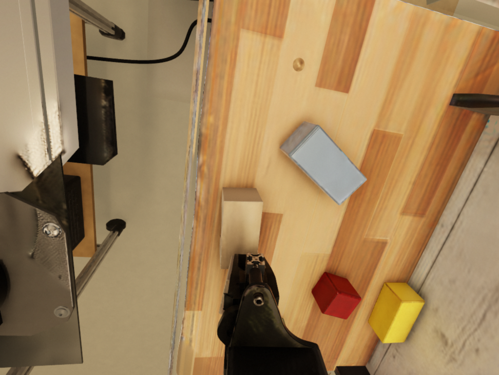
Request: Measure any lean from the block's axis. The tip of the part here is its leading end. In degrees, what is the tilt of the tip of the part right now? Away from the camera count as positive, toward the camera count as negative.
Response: +4.9°

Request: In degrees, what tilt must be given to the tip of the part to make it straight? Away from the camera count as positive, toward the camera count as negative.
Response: -4.9°

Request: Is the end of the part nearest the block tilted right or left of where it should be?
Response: right

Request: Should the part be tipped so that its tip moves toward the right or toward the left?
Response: Its tip should move toward the left.

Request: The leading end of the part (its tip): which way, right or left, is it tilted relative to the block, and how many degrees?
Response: Right, 9.9°

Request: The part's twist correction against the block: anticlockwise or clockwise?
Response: The twist correction is anticlockwise.

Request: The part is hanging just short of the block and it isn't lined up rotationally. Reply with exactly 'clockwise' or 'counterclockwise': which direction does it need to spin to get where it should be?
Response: counterclockwise

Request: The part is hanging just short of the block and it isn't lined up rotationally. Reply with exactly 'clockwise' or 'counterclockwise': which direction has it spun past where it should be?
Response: clockwise

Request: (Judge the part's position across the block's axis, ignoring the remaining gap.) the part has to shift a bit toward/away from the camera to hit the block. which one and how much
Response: toward, 30.7 mm

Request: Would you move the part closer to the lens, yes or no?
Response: Yes

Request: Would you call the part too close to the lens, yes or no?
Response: No
